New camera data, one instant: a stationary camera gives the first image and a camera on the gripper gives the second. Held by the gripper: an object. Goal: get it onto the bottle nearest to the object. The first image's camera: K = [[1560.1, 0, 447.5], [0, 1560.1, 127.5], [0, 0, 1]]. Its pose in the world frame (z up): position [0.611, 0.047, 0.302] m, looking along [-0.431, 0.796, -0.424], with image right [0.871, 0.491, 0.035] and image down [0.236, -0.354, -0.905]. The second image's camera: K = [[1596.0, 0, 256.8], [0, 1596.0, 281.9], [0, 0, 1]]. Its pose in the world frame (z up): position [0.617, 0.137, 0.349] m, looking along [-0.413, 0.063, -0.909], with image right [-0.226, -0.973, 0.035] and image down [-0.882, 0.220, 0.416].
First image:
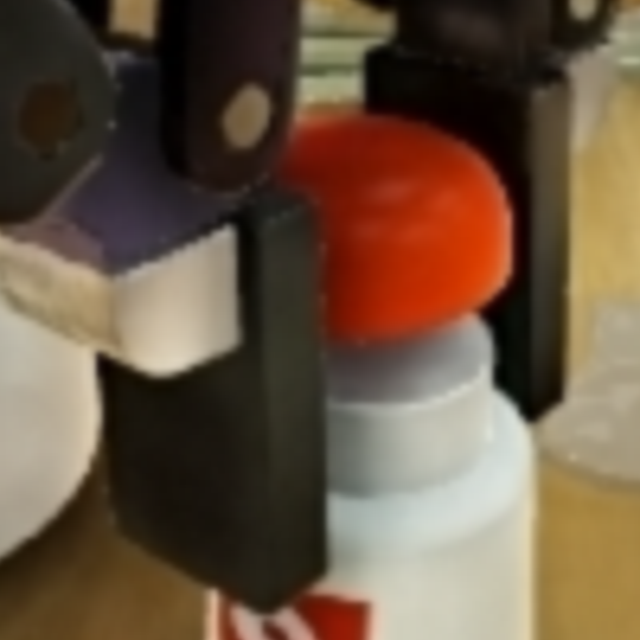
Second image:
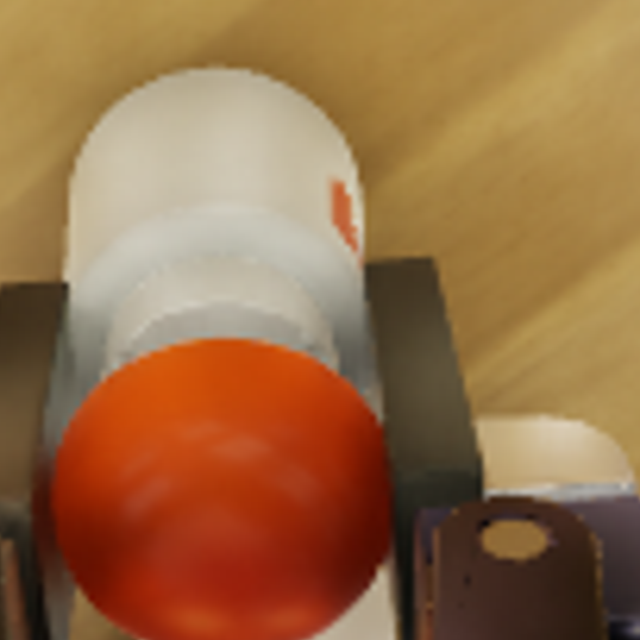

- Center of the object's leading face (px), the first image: [351, 262]
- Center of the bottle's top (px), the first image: [376, 337]
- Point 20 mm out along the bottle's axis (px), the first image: [379, 144]
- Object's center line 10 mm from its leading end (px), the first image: [349, 163]
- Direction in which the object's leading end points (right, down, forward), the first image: [-0.01, 0.92, 0.38]
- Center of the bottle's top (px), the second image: [221, 410]
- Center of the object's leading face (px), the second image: [224, 481]
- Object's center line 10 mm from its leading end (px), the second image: [224, 550]
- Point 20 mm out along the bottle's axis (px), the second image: [225, 533]
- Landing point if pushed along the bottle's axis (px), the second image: [223, 442]
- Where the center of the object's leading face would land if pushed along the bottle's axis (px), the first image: [350, 324]

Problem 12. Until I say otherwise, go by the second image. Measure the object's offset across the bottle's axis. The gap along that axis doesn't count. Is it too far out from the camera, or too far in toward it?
Too far out from the camera, 3 mm.

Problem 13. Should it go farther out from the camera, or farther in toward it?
Farther in toward the camera, 3 mm.

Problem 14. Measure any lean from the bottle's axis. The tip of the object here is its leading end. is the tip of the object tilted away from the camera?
no

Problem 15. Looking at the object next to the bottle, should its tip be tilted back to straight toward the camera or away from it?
Its tip should be tilted back away from the camera.

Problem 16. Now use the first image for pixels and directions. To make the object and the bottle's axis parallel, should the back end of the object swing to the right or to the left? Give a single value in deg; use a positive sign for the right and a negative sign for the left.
+1

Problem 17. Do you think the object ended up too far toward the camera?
No

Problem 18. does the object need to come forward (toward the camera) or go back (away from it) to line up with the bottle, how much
forward, 2 mm
